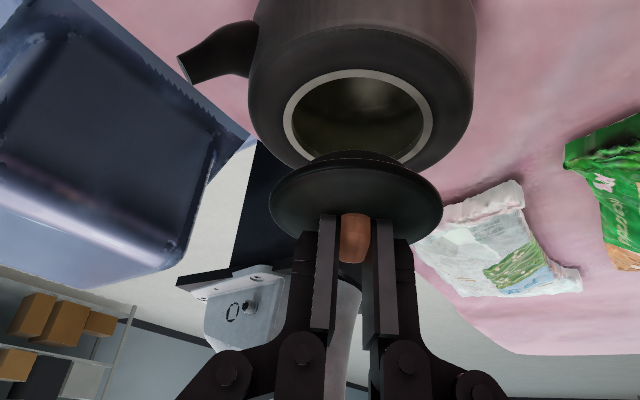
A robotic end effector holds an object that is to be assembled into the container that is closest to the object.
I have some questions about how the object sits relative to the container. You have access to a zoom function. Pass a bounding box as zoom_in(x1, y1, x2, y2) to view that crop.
zoom_in(230, 20, 540, 330)
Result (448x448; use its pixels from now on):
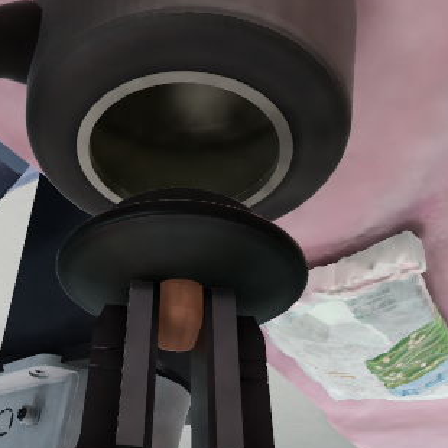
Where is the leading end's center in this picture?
[180, 239]
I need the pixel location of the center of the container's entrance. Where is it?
[182, 158]
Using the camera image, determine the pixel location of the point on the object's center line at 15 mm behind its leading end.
[178, 291]
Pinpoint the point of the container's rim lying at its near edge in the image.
[185, 82]
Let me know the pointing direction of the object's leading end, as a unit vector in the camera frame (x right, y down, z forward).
[0.08, -0.85, 0.53]
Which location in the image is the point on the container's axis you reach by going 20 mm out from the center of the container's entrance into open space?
[179, 217]
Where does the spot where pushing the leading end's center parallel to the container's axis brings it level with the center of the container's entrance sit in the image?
[184, 165]
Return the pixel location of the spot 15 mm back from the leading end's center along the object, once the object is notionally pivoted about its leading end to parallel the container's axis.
[178, 291]
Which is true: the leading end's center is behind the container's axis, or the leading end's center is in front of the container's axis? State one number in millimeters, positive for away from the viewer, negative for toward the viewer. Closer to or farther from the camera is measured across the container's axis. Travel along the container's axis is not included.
3
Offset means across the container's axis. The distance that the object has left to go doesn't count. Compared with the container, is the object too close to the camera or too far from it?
Too far
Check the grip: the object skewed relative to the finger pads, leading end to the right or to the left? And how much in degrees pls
1° right
